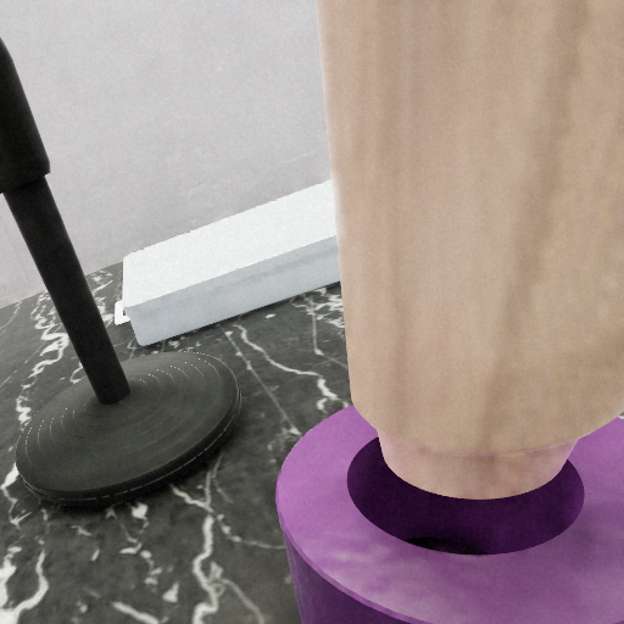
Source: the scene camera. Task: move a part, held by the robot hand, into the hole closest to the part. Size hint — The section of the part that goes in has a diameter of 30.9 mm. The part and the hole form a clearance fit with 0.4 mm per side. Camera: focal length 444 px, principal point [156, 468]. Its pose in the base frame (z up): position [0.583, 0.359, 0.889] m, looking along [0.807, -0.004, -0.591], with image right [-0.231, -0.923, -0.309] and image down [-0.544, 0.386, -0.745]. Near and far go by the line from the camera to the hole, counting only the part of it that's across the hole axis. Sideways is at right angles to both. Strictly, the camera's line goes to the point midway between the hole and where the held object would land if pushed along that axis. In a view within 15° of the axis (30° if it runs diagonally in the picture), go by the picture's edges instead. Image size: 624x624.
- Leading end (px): [465, 452]
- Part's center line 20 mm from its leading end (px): [480, 325]
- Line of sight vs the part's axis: 51 deg
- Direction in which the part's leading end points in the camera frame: [0.31, 0.76, 0.58]
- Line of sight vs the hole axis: 47 deg
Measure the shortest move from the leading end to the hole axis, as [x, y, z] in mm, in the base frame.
[2.6, -0.7, 0.0]
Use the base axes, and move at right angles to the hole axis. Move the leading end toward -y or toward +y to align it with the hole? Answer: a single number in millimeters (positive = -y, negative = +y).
+0.7
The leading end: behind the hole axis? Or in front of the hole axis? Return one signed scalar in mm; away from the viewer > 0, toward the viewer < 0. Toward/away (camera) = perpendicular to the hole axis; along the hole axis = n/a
-2.3
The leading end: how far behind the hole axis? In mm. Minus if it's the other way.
-2.3
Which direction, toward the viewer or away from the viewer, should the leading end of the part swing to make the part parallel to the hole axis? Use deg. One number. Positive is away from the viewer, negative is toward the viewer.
+1
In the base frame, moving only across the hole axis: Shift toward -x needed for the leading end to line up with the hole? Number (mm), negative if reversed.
-2.6
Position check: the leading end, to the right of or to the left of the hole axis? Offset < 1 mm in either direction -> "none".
Right
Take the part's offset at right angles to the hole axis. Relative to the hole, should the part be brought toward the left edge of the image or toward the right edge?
It should be brought toward the left edge.
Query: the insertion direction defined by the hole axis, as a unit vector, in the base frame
[0.00, 0.00, -1.00]
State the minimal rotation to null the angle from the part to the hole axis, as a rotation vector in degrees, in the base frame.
[0, -1, 0]
